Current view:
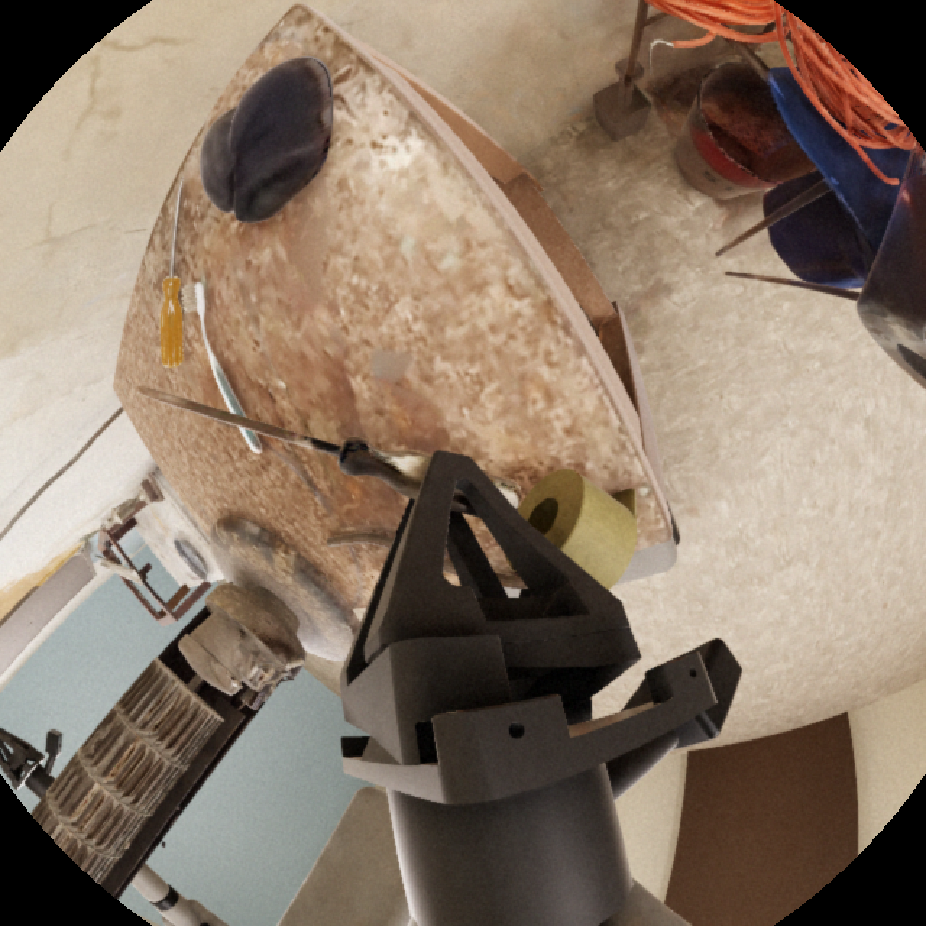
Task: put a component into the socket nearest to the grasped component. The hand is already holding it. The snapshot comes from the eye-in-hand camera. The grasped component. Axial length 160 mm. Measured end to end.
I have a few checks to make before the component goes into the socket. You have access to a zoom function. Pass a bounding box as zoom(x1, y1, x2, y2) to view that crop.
zoom(320, 330, 620, 630)
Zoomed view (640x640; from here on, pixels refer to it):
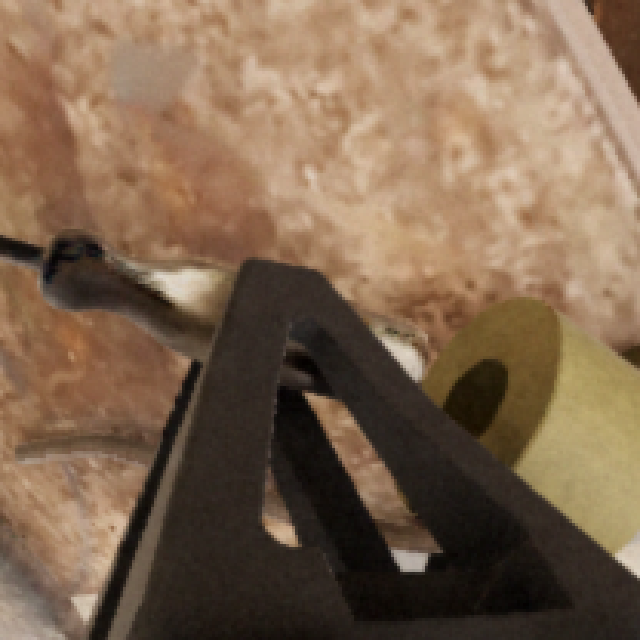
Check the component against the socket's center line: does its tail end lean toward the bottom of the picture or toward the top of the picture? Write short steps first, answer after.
Leading end at [415, 370]
50 mm back along its center line: [152, 294]
If it were straight, that would be at [182, 229]
The difference has a component of 71.6 px toward the bottom of the picture
At about 5.92 px/mm, that's 71.6 / 5.92 = 12.1 mm
Its tail end leans asin(12.1 / 50) = 14° that way, so its leading end points toward the top of the picture
Answer: Down
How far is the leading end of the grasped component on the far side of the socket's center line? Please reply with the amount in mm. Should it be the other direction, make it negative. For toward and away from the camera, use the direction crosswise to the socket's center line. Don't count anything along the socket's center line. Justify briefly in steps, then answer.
Leading end at [415, 370], socket at [470, 404]
Gap along the axis ≈ 11.4 mm
Pushed straight in, it lands at [461, 398]
Its miss has a component of 11.3 px further from the camera
Scale that way ≈ 2.6 px/mm
Offset = 11.3 / 2.6 = 4.3 mm
Answer: 4.3
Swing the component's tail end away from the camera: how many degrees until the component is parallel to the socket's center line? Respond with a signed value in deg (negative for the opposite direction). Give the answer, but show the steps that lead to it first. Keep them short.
If it were straight, the component would be seen about 65° from end-on
It's seen about 67° from end-on
Its tail end leans 67 - 65 = 2° further from the camera, so its leading end points nearer to the camera
Answer: -2
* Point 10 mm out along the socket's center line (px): [429, 379]
